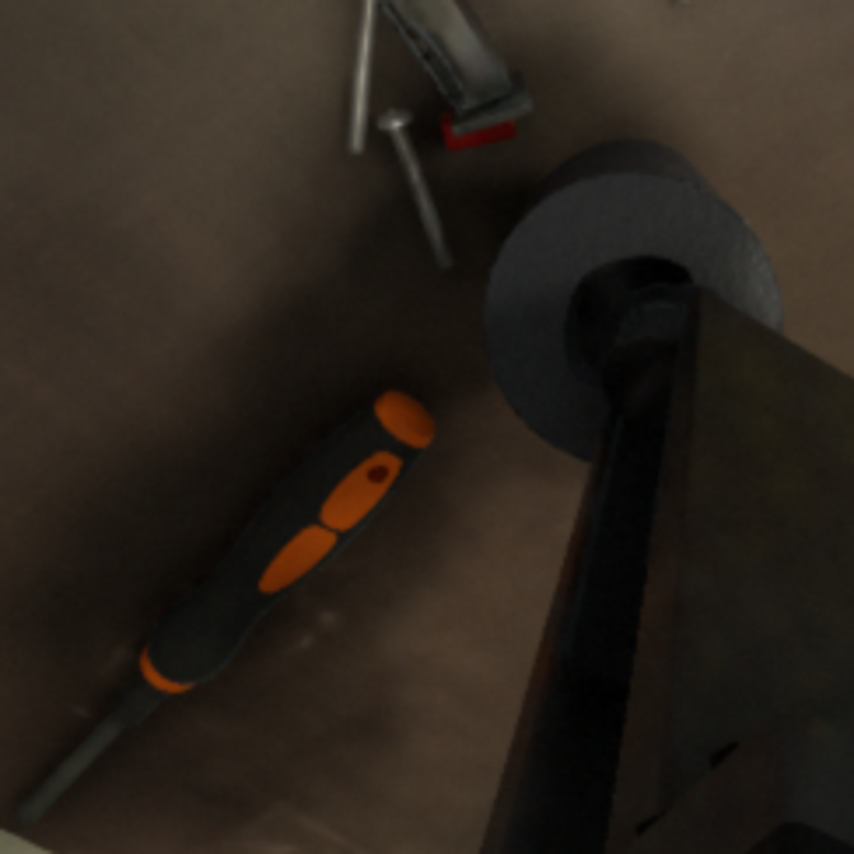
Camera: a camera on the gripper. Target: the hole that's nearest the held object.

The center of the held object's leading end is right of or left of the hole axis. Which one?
Right

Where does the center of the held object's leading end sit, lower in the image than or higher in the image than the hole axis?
Lower

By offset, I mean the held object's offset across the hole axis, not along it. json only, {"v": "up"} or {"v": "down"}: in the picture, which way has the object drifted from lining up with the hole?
{"v": "down"}

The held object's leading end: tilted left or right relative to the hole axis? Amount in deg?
5° right

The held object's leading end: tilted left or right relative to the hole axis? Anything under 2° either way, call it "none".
Right

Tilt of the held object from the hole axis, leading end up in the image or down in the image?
Up

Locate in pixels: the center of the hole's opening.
(630, 323)

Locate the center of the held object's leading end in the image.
(667, 344)

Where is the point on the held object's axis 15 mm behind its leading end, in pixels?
(651, 388)

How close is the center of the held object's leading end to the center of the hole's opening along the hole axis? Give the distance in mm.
Unclear when looking along the axis: roughly 3 to 19 mm. A side view would help.

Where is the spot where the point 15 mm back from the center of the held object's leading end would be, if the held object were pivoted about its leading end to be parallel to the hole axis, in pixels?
(659, 360)

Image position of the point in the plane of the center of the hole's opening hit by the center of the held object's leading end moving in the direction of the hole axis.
(670, 336)

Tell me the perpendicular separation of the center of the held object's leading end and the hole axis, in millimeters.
7
